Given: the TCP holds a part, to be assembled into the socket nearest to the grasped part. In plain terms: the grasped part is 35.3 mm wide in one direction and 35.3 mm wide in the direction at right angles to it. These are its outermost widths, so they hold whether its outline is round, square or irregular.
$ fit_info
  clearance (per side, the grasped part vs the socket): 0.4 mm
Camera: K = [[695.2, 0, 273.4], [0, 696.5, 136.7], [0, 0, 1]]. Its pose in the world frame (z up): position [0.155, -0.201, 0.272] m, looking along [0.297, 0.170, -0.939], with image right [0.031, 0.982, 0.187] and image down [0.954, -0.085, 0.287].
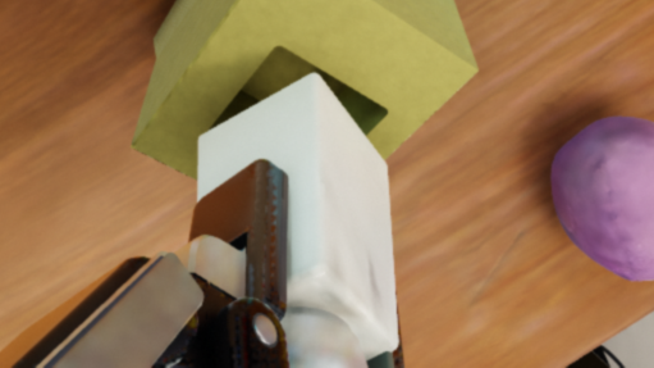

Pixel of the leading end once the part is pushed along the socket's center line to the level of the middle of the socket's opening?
(294, 119)
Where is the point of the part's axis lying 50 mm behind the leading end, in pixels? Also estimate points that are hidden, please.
(298, 310)
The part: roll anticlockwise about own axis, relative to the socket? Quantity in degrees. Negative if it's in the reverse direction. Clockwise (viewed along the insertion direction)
-21.7
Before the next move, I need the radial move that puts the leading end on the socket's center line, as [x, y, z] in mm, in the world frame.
[1.5, 0.3, -0.5]
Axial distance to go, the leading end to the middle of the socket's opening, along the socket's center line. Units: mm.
12.9 mm
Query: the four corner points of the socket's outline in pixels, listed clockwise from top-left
(277, 43), (390, 111), (310, 192), (203, 136)
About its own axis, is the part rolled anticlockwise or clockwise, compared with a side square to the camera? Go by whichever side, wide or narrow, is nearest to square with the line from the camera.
anticlockwise
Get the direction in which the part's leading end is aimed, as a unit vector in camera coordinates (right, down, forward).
[0.01, -0.61, 0.79]
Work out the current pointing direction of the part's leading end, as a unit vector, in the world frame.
[-0.35, 0.19, -0.92]
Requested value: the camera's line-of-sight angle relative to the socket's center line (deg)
38.2 degrees
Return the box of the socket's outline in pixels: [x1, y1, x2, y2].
[203, 43, 390, 192]
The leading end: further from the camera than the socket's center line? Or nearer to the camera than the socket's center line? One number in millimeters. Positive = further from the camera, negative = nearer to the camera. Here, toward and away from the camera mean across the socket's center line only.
-1.6
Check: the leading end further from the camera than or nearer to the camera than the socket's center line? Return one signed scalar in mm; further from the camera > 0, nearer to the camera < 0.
-1.6
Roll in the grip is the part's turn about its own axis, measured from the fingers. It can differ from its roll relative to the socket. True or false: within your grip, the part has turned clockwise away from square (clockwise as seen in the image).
True
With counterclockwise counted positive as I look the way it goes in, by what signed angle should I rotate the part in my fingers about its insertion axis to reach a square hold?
8.9°
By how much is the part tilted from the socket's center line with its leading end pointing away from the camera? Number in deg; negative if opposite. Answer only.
1.6
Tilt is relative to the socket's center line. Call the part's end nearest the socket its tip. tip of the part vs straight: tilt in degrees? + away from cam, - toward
+1.6°
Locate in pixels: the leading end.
(294, 150)
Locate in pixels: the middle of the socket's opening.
(295, 124)
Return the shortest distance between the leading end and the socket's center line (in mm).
1.6 mm
